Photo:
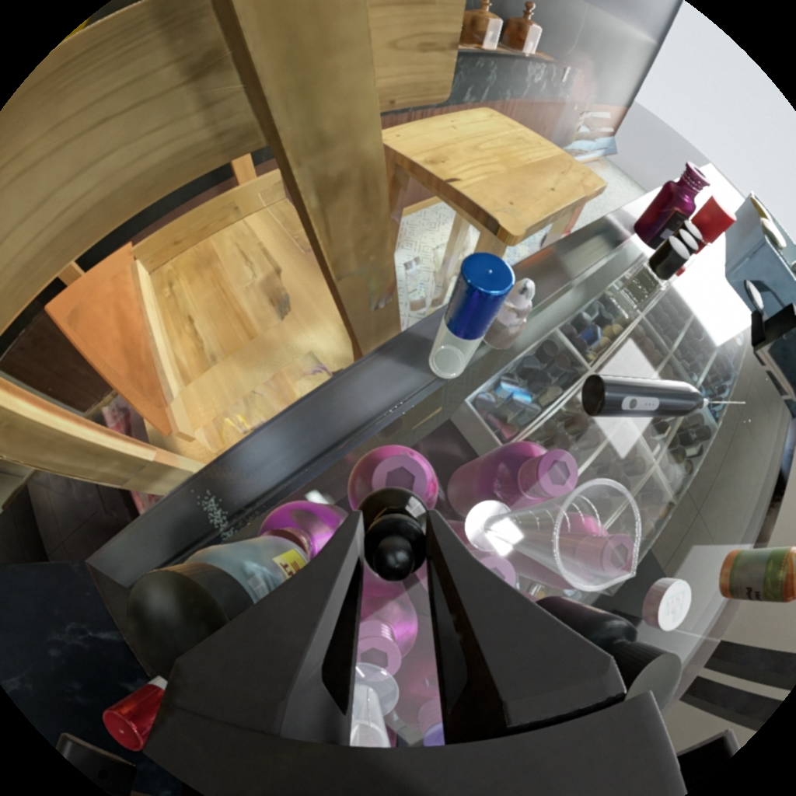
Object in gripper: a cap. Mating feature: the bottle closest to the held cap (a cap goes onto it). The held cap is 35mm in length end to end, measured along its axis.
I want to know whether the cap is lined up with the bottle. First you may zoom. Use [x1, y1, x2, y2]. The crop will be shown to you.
[350, 490, 470, 610]
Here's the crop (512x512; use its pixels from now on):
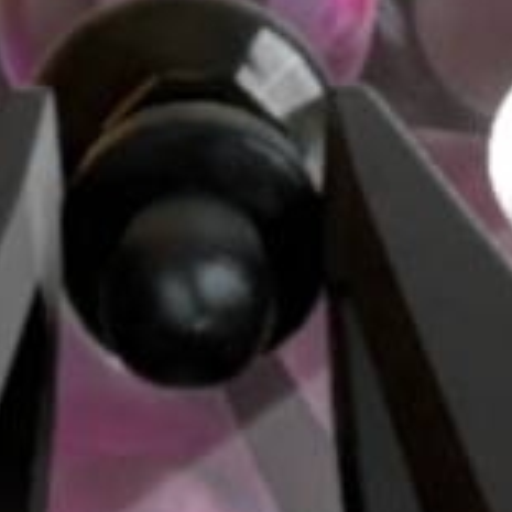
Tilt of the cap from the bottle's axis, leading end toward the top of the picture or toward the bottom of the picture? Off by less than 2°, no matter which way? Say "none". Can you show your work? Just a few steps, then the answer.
Leading end at [193, 223]
30 mm back along its center line: [187, 312]
If it were straight, that would be at [219, 268]
The difference has a component of 44.0 px toward the bottom of the picture
At about 14.53 px/mm, that's 44.0 / 14.53 = 3.0 mm
Its tail end leans asin(3.0 / 30) = 6° that way, so its leading end points toward the top of the picture
So: up
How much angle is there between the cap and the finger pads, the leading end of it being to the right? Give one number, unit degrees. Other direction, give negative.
1
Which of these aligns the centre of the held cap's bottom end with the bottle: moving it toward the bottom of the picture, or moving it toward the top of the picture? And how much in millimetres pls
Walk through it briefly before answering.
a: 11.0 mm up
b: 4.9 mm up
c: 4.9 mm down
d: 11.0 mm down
Leading end at [193, 223], bottle at [196, 166]
Gap along the axis ≈ 1.5 mm
Pushed straight on, it lands at [192, 221]
Its miss has a component of 54.8 px toward the bottom of the picture
Scale that way ≈ 11.14 px/mm
Offset = 54.8 / 11.14 = 4.9 mm
So: b
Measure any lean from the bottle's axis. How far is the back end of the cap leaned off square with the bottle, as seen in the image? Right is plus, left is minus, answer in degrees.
-4°
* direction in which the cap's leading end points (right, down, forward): [0.01, 0.22, 0.98]
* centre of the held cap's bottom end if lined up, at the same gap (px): [197, 167]
